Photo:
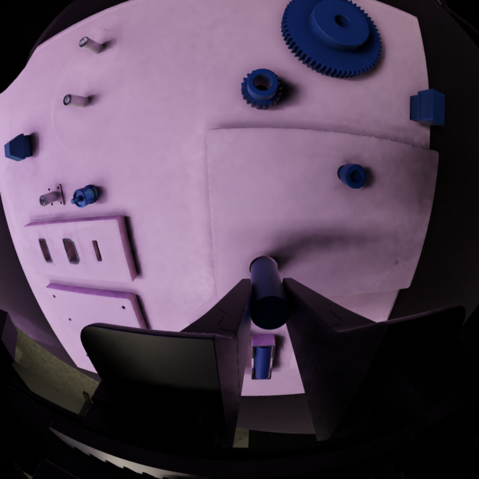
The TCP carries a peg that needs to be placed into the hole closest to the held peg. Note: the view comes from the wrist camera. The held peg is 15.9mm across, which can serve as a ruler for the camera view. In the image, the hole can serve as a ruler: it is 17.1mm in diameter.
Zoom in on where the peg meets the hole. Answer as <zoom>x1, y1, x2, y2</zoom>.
<zoom>200, 170, 360, 330</zoom>
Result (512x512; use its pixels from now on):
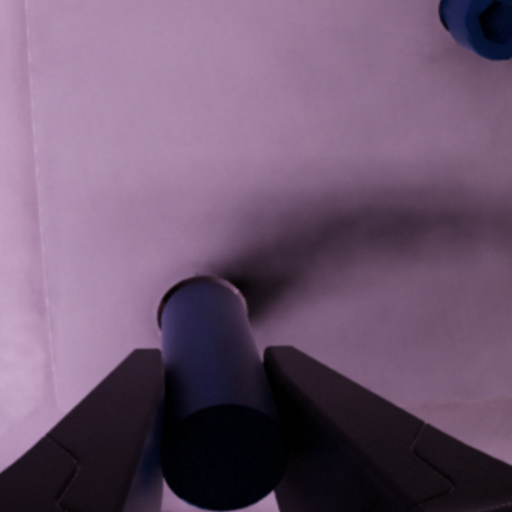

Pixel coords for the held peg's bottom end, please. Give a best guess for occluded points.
[203, 321]

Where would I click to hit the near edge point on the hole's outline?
[198, 276]

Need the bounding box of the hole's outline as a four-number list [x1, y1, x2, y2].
[158, 276, 246, 353]

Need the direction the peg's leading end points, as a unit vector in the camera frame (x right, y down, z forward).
[0.05, -0.22, 0.97]

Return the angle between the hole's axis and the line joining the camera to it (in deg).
31 degrees

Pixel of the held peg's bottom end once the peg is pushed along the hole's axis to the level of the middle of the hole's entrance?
[202, 309]

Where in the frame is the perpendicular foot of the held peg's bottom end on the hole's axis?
[204, 328]

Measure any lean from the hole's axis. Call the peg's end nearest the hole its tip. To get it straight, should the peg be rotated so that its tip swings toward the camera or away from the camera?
Toward the camera

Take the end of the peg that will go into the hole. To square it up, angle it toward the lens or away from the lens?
Toward the lens

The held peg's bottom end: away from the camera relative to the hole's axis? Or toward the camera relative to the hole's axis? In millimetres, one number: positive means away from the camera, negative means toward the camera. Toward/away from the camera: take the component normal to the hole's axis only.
-2

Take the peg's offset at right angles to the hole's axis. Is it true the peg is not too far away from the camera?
Yes
